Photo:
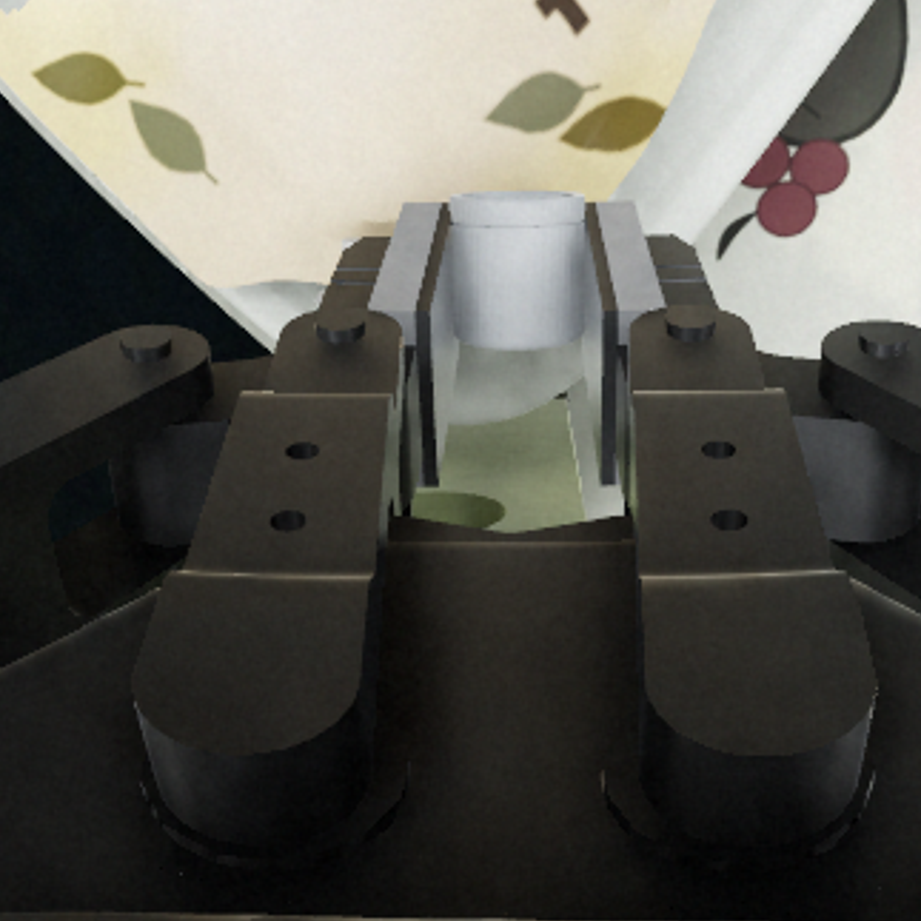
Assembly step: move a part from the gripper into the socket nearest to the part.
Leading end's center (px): (519, 339)
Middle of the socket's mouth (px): (438, 511)
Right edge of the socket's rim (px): (506, 511)
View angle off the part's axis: 78.9 deg
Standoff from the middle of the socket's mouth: 25.2 mm
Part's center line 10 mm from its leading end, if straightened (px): (518, 263)
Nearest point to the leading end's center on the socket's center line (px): (434, 334)
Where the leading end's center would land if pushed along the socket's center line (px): (521, 520)

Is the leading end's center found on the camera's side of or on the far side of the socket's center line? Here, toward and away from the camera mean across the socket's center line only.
Camera's side

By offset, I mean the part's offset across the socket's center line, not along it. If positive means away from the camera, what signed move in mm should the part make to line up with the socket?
+4.0 mm
